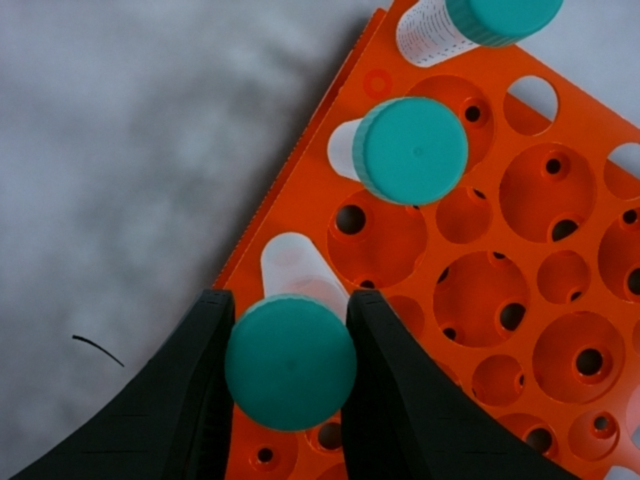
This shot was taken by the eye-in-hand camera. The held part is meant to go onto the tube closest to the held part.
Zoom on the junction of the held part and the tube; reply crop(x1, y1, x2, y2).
crop(140, 200, 390, 450)
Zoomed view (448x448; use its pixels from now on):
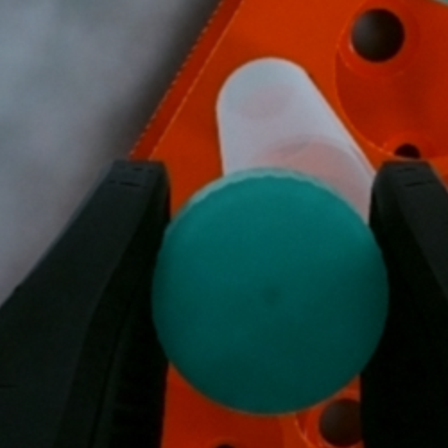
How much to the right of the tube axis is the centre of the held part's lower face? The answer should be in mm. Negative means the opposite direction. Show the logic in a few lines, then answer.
Leading end at (267, 281), tube at (307, 211)
Gap along the axis ≈ 16.3 mm
Pushed straight on, it lands at (257, 233)
Its miss has a component of 54.4 px to the left
Scale that way ≈ 9.41 px/mm
Offset = 54.4 / 9.41 = 5.8 mm
Answer: -5.8
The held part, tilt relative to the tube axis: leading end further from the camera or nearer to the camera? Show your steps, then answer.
If it were straight, the held part would be seen about 18° from end-on
It's seen about 7° from end-on
Its back end leans 18 - 7 = 11° nearer to the camera, so its leading end points further from the camera
Answer: further
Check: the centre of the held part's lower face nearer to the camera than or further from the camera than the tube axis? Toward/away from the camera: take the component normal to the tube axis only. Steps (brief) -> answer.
Leading end at (267, 281), tube at (307, 211)
Gap along the axis ≈ 16.3 mm
Pushed straight on, it lands at (257, 233)
Its miss has a component of 6.4 px further from the camera
Scale that way ≈ 9.08 px/mm
Offset = 6.4 / 9.08 = 0.7 mm
Answer: further
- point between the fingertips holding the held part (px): (267, 230)
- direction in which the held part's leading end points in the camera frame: [-0.08, 0.05, 1.00]
